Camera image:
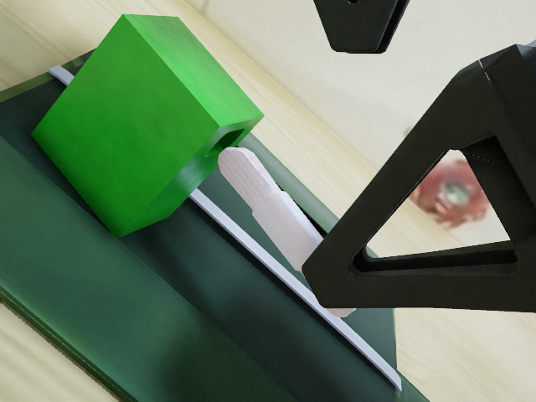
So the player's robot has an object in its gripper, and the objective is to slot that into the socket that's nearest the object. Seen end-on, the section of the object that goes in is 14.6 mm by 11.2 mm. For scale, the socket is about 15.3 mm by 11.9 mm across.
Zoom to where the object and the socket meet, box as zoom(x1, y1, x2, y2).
zoom(150, 80, 330, 260)
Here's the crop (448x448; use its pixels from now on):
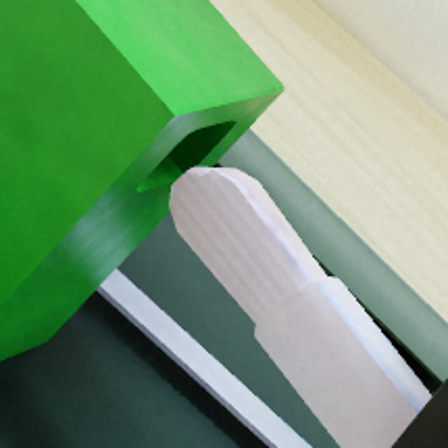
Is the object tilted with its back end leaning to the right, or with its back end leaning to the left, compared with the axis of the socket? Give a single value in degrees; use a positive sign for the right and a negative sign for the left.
-3
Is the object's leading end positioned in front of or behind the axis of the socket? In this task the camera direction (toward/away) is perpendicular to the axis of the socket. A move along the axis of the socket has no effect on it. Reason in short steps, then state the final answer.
Leading end at (196, 177), socket at (187, 155)
Gap along the axis ≈ 2.4 mm
Pushed straight in, it lands at (183, 163)
Its miss has a component of 3.4 px away from the viewer
Scale that way ≈ 1.75 px/mm
Offset = 3.4 / 1.75 = 1.9 mm
=> behind
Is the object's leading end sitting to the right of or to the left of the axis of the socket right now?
left
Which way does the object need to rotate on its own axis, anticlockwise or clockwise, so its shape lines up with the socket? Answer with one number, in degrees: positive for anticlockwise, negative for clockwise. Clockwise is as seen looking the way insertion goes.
13
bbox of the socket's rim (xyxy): [129, 117, 242, 195]
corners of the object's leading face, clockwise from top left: (158, 195), (201, 157), (231, 160), (190, 195)
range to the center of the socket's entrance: 23.5 cm
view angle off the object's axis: 78°
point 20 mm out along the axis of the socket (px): (289, 274)
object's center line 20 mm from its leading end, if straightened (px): (297, 295)
